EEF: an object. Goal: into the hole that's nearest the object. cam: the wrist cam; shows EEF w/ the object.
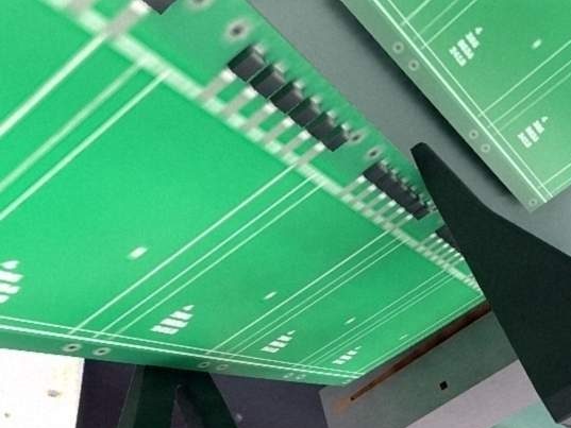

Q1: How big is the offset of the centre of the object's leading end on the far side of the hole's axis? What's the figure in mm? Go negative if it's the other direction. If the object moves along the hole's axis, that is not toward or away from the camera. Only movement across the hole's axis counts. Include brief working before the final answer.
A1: Leading end at [429, 332], hole at [428, 346]
Gap along the axis ≈ 5.7 mm
Pushed straight in, it lands at [437, 336]
Its miss has a component of 4.4 px towards the camera
Scale that way ≈ 2.14 px/mm
Offset = 4.4 / 2.14 = 2.1 mm
So: -2.1
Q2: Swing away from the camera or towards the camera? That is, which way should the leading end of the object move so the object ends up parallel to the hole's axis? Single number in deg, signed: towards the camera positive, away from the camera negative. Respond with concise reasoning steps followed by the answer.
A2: If it were straight, the object would be seen about 37° from end-on
It's seen about 23° from end-on
Its tail end leans 37 - 23 = 14° towards the camera, so its leading end points away from the camera
So: 14
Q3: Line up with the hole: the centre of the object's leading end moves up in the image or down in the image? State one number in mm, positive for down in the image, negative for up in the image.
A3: 5.0
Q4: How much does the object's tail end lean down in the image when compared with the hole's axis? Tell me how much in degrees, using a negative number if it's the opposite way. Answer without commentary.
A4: 2
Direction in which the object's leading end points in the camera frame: [0.40, 0.18, 0.90]
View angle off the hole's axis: 36°
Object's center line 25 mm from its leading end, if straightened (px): [389, 313]
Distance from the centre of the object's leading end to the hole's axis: 5.4 mm
